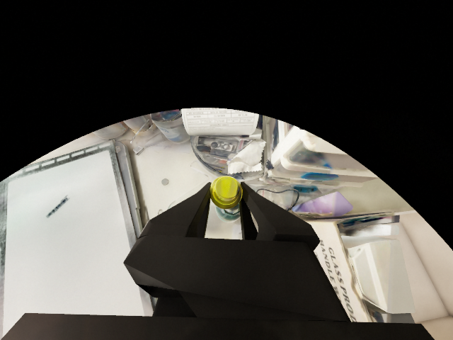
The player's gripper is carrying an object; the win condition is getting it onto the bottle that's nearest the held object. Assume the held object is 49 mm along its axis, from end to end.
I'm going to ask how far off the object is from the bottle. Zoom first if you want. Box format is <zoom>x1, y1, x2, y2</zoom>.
<zoom>190, 150, 290, 250</zoom>
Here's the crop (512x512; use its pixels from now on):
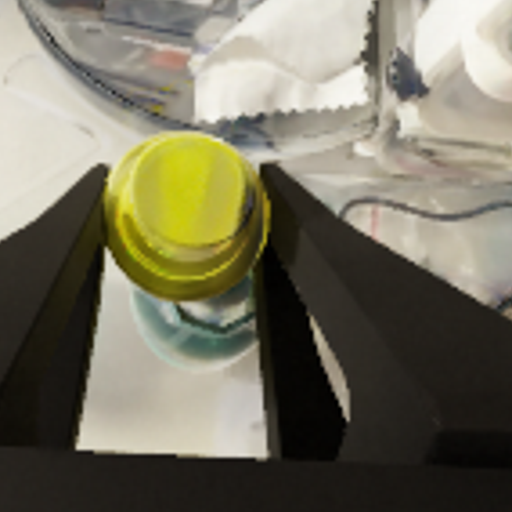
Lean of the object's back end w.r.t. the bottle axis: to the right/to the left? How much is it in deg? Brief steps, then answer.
Lower end at (180, 227)
30 mm back along its center line: (186, 208)
If it were straight, that would be at (189, 192)
The difference has a component of 2.5 px to the left
At about 6.29 px/mm, that's 2.5 / 6.29 = 0.4 mm
Its back end leans asin(0.4 / 30) = 1° that way, so its lower end points to the right
Final answer: left, 1°
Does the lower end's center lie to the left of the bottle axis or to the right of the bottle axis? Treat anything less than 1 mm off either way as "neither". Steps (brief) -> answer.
Lower end at (180, 227), bottle at (218, 274)
Gap along the axis ≈ 9.0 mm
Pushed straight on, it lands at (178, 235)
Its miss has a component of 39.8 px to the left
Scale that way ≈ 4.74 px/mm
Offset = 39.8 / 4.74 = 8.4 mm
Final answer: left
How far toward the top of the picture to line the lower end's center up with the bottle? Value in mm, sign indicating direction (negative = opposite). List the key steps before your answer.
Lower end at (180, 227), bottle at (218, 274)
Gap along the axis ≈ 9.0 mm
Pushed straight on, it lands at (178, 235)
Its miss has a component of 39.4 px toward the top of the picture
Scale that way ≈ 4.85 px/mm
Offset = 39.4 / 4.85 = 8.1 mm
Final answer: -8.1
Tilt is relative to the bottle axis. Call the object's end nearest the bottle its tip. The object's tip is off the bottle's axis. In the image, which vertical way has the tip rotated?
Up
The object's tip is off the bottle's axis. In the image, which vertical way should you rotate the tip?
Down
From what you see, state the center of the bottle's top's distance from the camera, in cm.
14.8 cm
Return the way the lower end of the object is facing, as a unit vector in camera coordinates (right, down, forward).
[-0.04, 0.27, 0.96]
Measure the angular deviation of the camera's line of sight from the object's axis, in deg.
6°
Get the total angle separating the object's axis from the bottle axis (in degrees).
5°
